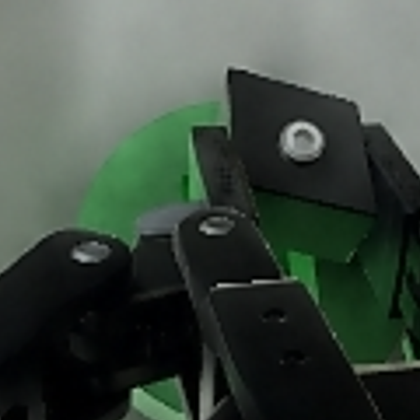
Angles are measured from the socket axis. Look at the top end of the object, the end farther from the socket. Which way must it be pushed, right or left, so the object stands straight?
Right

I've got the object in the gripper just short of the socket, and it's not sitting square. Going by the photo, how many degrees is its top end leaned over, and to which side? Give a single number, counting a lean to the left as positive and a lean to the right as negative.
5°

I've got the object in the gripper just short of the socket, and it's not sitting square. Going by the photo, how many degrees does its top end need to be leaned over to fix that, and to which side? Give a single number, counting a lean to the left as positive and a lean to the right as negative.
-5°

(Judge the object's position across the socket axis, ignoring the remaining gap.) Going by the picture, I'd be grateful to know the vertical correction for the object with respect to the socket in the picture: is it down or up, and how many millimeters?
Down, 11.2 mm

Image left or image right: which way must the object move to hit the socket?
Image left

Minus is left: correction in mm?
-5.7 mm
